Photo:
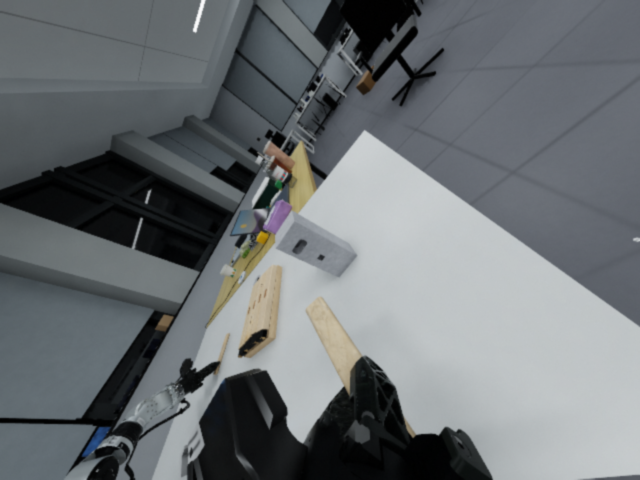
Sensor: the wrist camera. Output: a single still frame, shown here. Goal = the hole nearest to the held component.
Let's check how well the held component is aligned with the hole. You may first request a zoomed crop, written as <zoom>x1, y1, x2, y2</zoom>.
<zoom>230, 220, 410, 400</zoom>
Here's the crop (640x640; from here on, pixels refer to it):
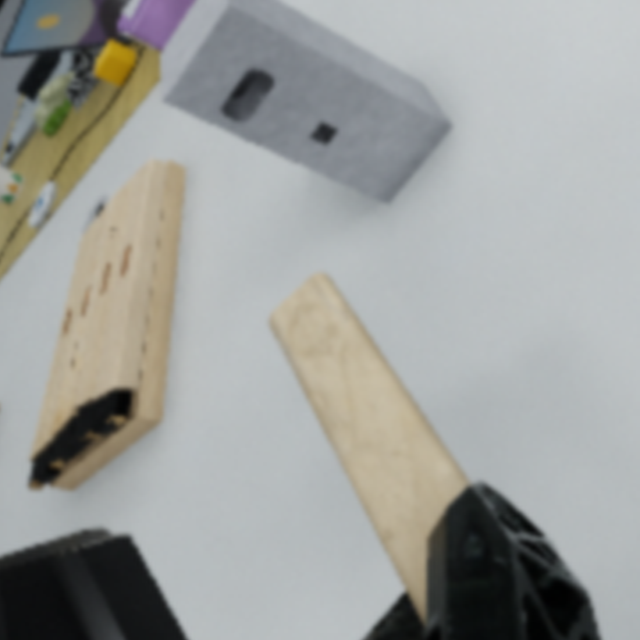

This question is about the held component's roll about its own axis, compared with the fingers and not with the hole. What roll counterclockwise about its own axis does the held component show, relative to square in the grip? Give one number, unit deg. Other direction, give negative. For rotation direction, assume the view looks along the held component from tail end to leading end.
-20

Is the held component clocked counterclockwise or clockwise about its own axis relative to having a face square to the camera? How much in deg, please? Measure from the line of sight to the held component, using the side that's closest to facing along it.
counterclockwise, 14°

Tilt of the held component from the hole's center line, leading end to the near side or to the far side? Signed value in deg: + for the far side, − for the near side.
2

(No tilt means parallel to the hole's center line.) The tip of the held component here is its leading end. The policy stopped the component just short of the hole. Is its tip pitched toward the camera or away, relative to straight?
Its tip is pitched away from the camera.

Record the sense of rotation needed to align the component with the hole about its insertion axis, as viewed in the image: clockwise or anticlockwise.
anticlockwise

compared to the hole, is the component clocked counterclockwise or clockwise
clockwise

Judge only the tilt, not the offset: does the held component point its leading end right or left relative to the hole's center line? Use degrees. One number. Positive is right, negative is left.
-12

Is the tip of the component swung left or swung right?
It's swung left.
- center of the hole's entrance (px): (247, 96)
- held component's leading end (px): (299, 299)
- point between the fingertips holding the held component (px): (454, 541)
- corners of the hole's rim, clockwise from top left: (250, 65), (278, 79), (244, 125), (217, 113)

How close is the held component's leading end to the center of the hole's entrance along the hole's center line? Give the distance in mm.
Can't tell exactly at this size: probably 103 to 138 mm. A closer look would help.
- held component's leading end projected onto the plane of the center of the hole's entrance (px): (247, 96)
